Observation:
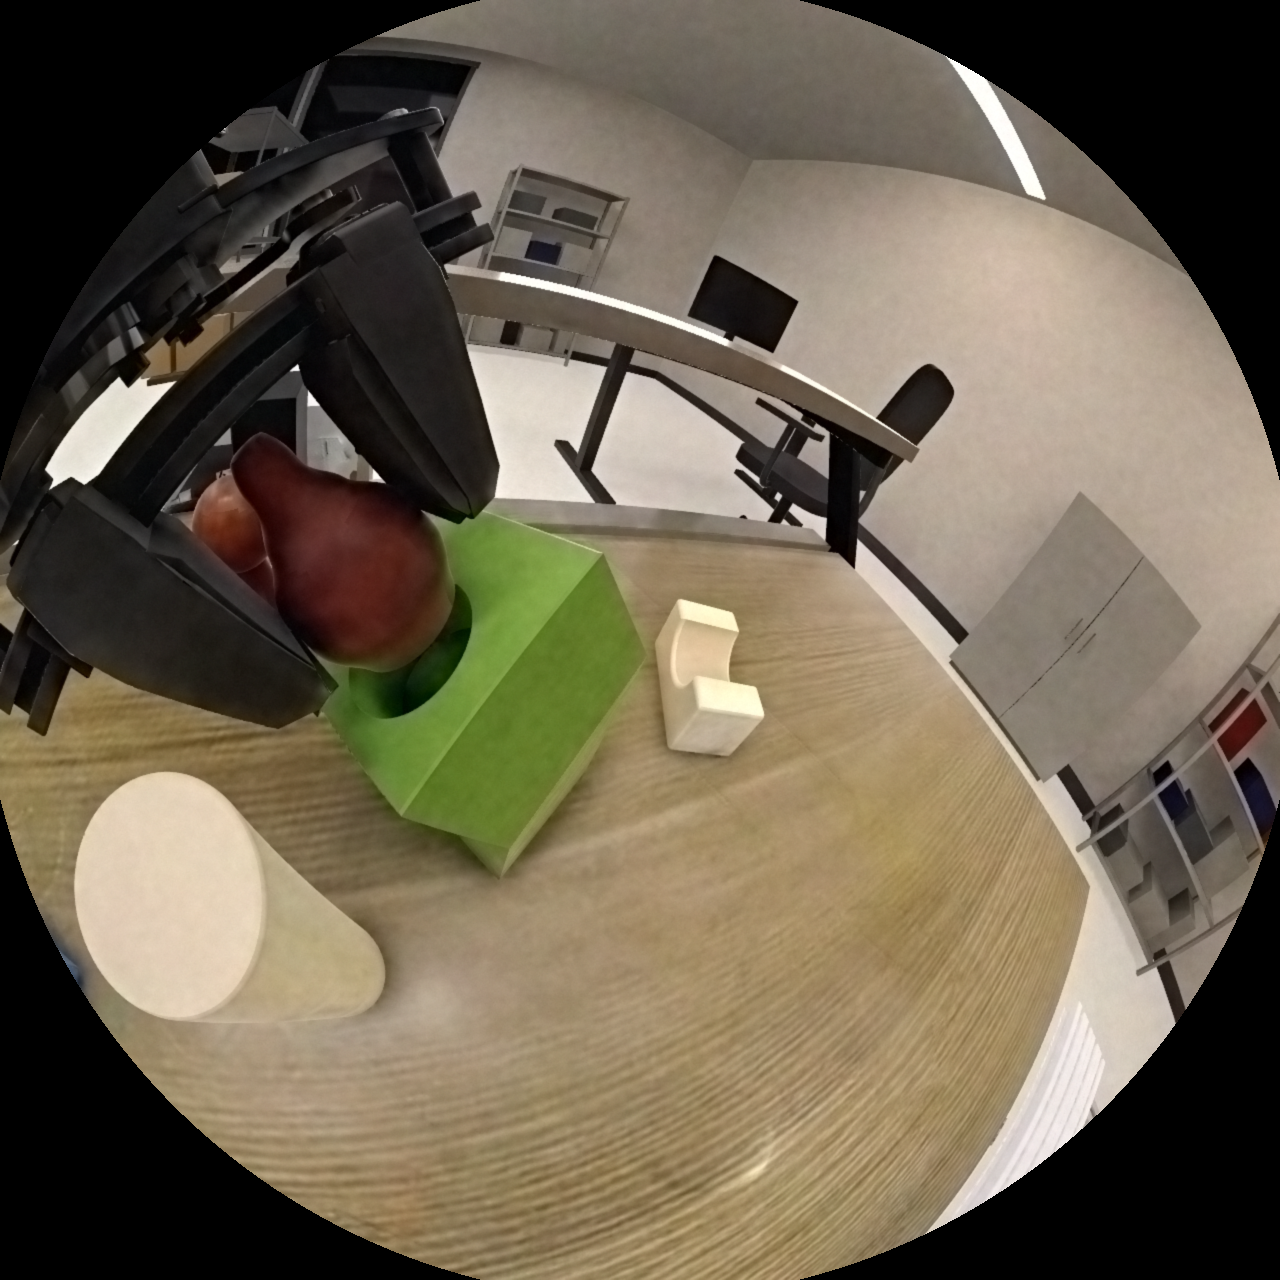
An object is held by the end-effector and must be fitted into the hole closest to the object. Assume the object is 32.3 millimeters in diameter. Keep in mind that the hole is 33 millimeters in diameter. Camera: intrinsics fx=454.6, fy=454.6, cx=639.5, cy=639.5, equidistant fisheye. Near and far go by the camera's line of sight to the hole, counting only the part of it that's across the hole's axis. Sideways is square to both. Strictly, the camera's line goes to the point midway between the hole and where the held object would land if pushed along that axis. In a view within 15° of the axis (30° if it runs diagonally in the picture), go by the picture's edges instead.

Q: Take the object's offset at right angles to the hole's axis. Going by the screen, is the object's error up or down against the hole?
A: The error is up on the screen.
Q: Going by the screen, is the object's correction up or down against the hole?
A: The correction is down on the screen.
